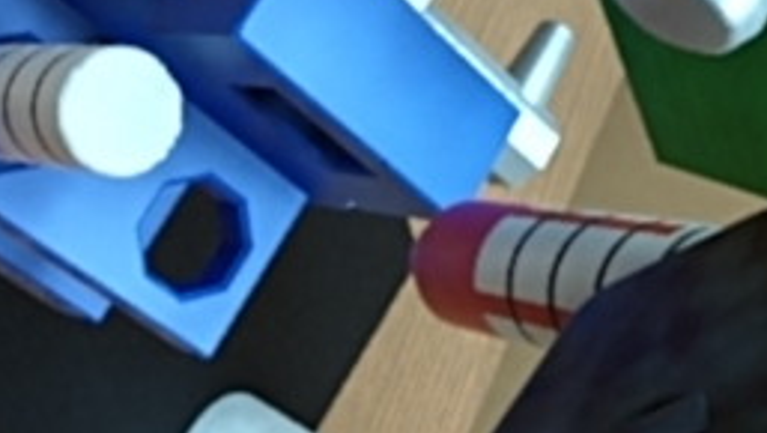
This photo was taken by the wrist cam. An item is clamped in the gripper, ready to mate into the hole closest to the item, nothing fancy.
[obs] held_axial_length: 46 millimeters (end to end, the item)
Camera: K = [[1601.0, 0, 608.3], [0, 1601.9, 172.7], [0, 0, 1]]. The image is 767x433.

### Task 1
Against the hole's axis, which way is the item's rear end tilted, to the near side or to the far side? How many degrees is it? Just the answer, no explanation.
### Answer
Near side, 11°

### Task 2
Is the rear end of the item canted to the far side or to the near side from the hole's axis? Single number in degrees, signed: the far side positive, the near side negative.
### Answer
-11
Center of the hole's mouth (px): (195, 237)
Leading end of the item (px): (453, 260)
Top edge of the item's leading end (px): (463, 206)
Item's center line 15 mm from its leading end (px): (561, 280)
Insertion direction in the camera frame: [-0.68, -0.07, 0.73]
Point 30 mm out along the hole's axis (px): (400, 277)
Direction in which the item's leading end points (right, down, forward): [-0.53, -0.04, 0.84]
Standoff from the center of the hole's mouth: 35 mm
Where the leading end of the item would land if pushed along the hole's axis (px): (202, 216)
